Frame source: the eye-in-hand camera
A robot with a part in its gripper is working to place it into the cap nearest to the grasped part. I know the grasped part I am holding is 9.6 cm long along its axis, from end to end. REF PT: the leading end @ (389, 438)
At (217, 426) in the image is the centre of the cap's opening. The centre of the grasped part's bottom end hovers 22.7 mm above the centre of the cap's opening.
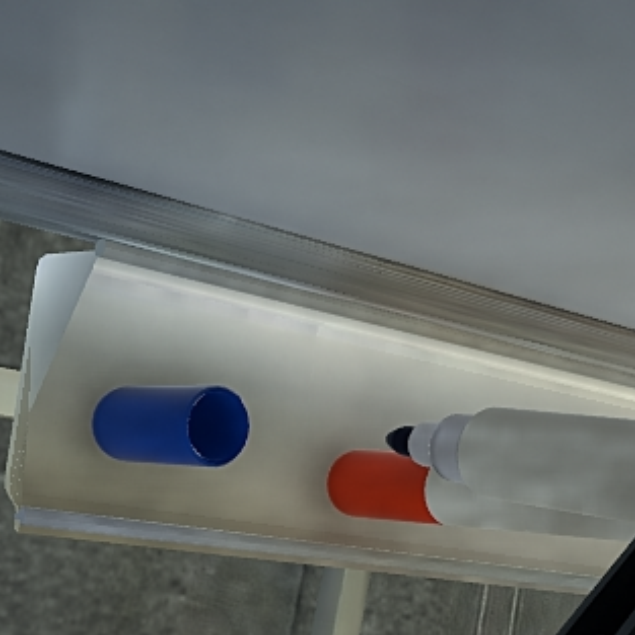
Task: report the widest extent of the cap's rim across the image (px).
68

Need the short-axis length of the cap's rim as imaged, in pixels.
55

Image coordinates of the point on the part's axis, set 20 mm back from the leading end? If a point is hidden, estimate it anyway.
(490, 452)

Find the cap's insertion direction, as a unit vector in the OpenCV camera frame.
[-0.74, -0.01, 0.67]

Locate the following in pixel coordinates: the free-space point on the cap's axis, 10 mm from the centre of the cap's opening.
(265, 429)

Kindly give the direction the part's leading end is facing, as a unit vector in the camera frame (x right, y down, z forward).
[-0.68, -0.04, 0.74]

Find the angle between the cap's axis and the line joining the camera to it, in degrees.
37

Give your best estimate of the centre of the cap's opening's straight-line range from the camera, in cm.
24.0 cm

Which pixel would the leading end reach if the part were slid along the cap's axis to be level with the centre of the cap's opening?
(277, 431)

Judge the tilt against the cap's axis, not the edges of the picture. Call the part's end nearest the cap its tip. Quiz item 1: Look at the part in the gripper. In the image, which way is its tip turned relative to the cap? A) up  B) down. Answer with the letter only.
A

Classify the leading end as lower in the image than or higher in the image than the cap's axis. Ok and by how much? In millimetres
0.1 mm lower

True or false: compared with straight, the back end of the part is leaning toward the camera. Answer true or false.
true

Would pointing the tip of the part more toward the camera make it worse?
No

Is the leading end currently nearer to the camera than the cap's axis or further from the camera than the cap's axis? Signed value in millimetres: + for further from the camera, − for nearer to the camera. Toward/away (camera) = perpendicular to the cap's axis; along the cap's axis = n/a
9.9

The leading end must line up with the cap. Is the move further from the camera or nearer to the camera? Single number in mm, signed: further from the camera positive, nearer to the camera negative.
-9.9
